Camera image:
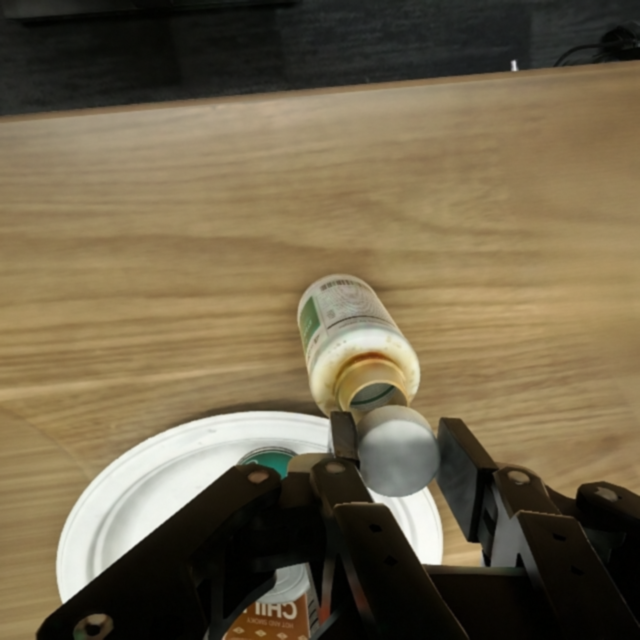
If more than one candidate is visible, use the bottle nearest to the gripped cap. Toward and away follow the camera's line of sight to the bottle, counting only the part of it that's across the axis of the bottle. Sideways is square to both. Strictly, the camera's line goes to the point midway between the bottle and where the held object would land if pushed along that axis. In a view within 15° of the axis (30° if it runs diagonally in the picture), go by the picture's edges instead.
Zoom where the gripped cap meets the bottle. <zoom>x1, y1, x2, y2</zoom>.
<zoom>320, 350, 500, 530</zoom>
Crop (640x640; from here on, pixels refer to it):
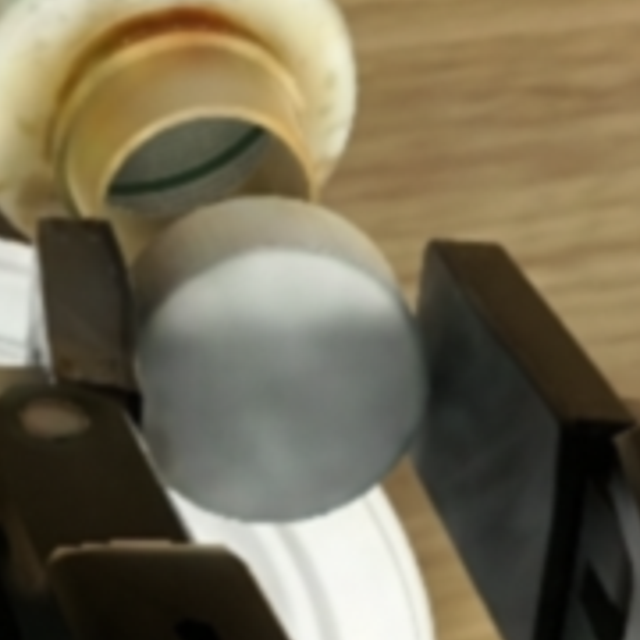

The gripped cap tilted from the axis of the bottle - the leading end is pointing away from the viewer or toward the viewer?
away

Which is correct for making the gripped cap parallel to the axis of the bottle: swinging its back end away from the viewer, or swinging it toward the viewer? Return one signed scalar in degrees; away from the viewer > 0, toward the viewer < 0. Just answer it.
10

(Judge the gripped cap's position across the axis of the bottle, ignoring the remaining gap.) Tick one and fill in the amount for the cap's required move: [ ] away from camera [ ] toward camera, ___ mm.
Toward camera, 9.5 mm

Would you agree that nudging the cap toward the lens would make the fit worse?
No

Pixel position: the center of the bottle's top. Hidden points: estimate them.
[206, 210]

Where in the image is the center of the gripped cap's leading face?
[255, 333]

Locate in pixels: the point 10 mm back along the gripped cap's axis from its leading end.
[275, 384]

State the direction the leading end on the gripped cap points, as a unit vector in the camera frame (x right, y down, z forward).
[-0.04, -0.20, 0.98]

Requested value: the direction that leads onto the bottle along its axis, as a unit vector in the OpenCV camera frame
[-0.11, -0.36, 0.93]

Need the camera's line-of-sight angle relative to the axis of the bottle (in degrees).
34 deg

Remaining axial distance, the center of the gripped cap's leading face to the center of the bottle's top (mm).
7.5 mm

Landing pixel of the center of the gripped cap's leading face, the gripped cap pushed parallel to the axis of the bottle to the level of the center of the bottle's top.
[236, 287]

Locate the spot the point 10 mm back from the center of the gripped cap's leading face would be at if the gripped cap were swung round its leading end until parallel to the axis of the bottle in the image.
[282, 401]
